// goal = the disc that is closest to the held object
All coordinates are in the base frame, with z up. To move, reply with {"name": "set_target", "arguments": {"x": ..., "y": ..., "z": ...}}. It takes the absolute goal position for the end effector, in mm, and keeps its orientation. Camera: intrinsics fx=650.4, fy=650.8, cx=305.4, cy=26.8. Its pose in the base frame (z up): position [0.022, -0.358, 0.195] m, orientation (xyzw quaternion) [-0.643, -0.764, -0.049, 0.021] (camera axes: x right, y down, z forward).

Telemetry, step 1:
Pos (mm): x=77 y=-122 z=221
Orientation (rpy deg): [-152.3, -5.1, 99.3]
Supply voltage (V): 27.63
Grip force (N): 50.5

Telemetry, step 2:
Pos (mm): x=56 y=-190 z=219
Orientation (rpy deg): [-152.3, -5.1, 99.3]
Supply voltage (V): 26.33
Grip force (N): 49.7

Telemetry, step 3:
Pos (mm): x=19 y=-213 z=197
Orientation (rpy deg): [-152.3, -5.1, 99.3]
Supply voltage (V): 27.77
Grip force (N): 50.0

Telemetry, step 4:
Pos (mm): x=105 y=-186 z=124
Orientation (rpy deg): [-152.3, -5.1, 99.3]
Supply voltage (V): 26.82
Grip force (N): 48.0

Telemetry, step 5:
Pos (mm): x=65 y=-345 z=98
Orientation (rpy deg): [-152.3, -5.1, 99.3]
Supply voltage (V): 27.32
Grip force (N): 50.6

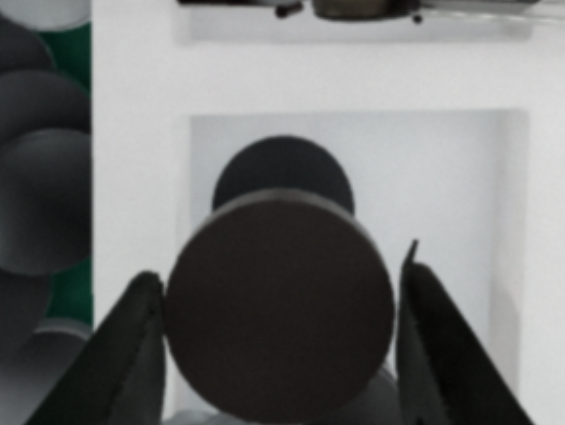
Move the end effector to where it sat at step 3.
{"name": "set_target", "arguments": {"x": 19, "y": -213, "z": 197}}
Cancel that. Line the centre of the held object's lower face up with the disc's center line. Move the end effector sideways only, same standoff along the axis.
{"name": "set_target", "arguments": {"x": 77, "y": -338, "z": 98}}
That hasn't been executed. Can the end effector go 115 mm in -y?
{"name": "set_target", "arguments": {"x": 65, "y": -460, "z": 98}}
